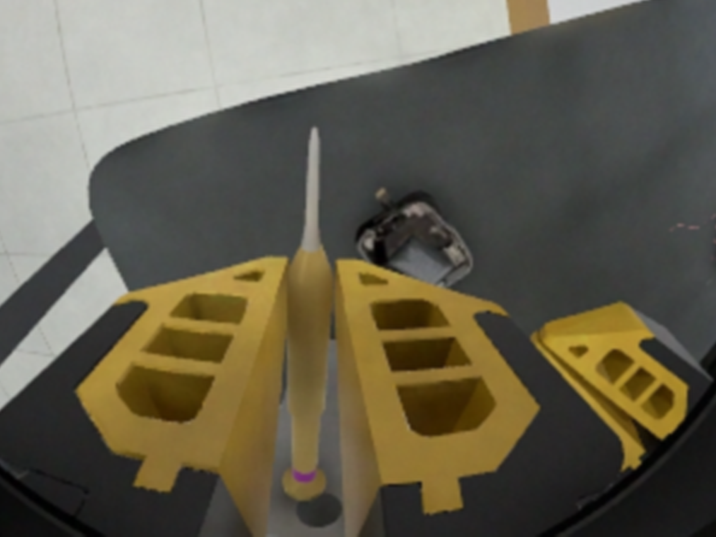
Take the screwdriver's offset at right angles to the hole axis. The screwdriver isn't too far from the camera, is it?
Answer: Yes, it is.
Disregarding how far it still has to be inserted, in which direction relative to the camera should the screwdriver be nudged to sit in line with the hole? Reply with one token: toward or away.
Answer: toward
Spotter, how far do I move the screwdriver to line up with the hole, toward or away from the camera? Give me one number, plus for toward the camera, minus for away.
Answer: +9.8 mm
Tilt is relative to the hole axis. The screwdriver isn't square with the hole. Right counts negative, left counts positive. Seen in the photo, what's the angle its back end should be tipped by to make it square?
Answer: 8°
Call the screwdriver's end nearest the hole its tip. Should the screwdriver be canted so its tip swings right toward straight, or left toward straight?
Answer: Right
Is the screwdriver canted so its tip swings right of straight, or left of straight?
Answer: Left
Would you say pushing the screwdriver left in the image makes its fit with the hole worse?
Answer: Yes
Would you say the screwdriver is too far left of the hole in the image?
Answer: Yes
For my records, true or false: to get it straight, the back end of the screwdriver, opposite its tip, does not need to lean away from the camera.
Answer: False
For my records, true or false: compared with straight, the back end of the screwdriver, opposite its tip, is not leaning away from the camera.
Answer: True
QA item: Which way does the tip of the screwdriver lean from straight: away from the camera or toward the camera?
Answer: The tip leans 6° away from the camera.
